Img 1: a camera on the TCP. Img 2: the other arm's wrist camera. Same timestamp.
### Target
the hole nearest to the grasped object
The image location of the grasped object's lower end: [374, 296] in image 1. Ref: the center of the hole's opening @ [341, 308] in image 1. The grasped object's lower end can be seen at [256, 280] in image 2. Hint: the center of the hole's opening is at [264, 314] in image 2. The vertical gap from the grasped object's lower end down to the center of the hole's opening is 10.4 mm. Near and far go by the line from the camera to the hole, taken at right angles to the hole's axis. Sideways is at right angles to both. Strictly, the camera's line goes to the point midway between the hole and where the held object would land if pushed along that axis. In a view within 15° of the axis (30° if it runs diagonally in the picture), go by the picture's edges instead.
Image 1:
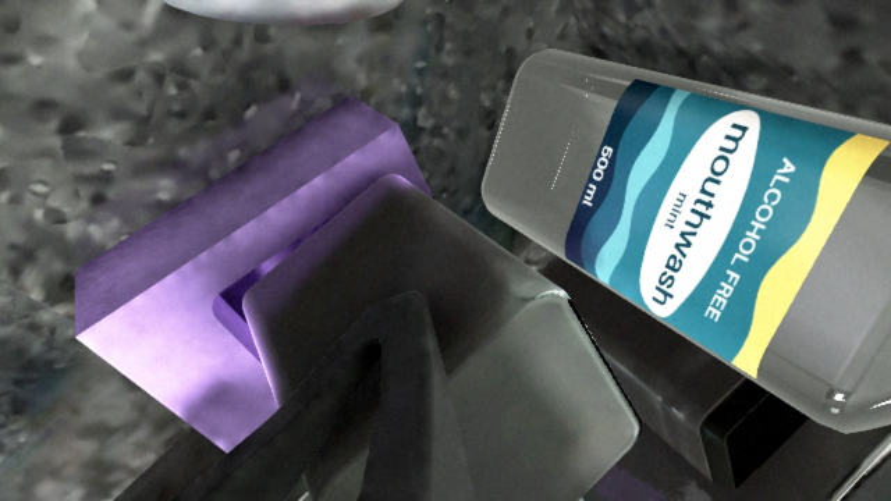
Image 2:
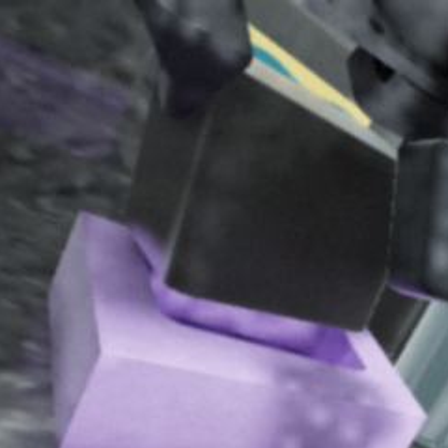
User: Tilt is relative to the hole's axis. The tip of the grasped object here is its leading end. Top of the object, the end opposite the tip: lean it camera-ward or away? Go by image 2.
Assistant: Away
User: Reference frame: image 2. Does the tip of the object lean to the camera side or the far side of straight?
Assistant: It leans to the far side, by 2.0°.
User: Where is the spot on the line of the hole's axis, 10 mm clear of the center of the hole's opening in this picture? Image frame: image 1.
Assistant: [352, 323]
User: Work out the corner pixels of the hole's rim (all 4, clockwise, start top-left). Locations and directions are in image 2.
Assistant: [140, 244], [330, 311], [370, 373], [161, 319]
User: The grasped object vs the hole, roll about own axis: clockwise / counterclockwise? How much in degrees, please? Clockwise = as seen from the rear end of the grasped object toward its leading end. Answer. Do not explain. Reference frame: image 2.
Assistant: counterclockwise, 6.8°
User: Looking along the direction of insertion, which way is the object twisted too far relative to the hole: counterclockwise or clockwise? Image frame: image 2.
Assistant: counterclockwise
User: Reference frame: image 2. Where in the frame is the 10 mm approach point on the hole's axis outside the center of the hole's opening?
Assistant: [273, 296]
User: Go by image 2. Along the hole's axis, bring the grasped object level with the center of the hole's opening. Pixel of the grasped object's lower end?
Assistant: [247, 299]
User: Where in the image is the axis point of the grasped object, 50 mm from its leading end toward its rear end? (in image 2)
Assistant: [290, 181]
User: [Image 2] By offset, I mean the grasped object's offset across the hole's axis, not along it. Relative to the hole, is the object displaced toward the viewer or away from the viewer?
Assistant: Away from the viewer
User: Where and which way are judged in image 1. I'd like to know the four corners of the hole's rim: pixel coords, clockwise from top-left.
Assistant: [202, 304], [376, 185], [447, 311], [312, 414]
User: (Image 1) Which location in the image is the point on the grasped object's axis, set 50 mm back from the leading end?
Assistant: [438, 377]
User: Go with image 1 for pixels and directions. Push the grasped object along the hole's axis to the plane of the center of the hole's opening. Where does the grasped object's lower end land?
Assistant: [363, 282]
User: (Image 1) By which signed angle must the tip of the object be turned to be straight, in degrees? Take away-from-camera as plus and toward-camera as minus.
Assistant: -5.0°
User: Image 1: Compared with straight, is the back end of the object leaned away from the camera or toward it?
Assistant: Toward the camera
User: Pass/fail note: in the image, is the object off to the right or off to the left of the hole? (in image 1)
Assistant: Off to the right
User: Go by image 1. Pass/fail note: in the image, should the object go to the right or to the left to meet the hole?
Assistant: To the left
